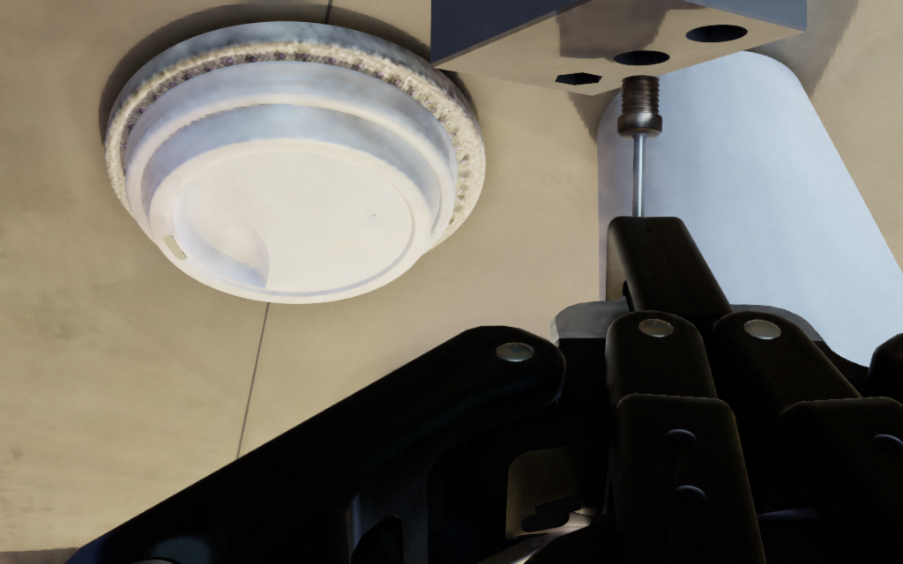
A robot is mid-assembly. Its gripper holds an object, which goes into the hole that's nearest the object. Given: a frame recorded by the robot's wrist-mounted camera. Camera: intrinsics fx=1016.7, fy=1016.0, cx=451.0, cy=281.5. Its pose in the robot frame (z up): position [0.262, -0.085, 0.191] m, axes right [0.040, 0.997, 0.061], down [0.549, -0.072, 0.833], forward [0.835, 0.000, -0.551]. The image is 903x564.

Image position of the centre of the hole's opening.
(641, 58)
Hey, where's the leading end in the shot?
(640, 80)
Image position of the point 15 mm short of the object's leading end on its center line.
(639, 165)
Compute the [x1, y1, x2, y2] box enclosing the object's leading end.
[621, 75, 659, 86]
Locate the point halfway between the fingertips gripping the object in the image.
(638, 272)
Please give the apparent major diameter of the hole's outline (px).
56 px
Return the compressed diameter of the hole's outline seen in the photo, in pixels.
15 px
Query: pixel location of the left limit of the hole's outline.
(613, 59)
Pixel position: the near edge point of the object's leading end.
(640, 75)
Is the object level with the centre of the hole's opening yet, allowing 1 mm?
No
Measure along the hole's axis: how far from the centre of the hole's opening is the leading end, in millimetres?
4.0 mm
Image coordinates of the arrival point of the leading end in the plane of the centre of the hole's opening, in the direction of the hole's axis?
(640, 58)
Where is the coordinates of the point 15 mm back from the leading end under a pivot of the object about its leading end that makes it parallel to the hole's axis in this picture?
(640, 166)
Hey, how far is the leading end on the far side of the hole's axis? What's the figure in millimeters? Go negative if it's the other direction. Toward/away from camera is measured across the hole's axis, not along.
0.1
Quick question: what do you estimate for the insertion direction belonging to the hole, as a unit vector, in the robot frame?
[-0.50, 0.09, -0.86]
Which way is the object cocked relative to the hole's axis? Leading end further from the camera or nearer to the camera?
Further
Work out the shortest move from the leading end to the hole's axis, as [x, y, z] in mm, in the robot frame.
[-0.1, 0.1, 0.1]
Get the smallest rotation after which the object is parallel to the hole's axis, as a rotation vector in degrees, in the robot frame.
[-1, 3, 1]
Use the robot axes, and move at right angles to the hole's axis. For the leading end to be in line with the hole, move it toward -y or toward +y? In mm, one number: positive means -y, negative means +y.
-0.1
